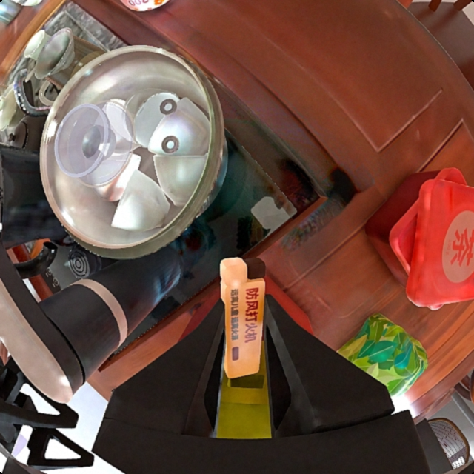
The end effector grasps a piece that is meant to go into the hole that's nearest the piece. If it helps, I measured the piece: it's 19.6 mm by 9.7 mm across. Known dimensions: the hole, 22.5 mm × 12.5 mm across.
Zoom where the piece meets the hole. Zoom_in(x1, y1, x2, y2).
zoom_in(160, 250, 330, 420)
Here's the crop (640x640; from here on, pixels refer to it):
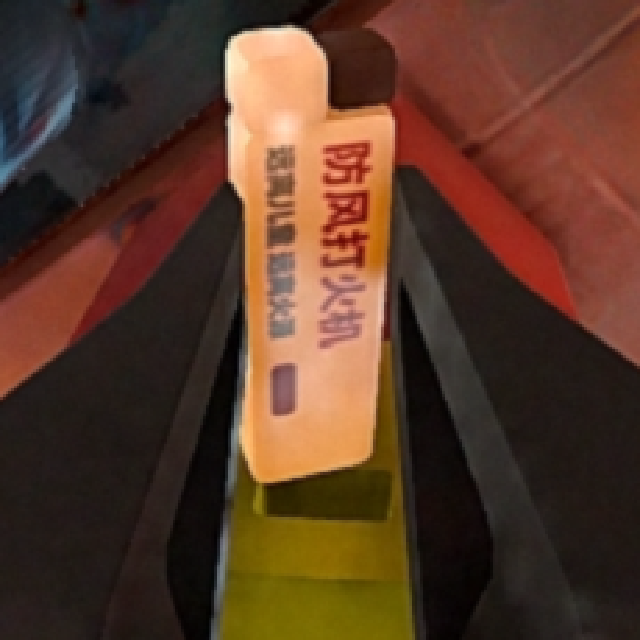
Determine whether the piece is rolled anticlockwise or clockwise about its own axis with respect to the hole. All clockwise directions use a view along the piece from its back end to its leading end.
Anticlockwise
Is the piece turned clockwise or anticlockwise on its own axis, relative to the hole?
Anticlockwise
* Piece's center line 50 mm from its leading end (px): [310, 198]
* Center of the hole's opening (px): [324, 492]
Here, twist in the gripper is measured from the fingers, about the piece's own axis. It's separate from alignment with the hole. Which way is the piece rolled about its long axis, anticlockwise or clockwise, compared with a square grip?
Anticlockwise
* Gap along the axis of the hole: 9 mm
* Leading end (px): [306, 456]
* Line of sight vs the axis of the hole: 44°
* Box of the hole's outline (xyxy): [251, 463, 393, 521]
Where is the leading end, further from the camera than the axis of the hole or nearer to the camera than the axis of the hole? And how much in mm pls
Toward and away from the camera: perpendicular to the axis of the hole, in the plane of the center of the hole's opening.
0 mm
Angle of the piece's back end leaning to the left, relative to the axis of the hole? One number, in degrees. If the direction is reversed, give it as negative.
-1
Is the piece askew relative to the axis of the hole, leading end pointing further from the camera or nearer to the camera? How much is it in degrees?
Further, 5°
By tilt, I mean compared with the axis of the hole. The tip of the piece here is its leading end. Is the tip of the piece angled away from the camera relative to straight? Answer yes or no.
yes
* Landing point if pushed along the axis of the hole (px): [306, 491]
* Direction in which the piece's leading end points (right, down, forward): [0.00, 0.96, 0.27]
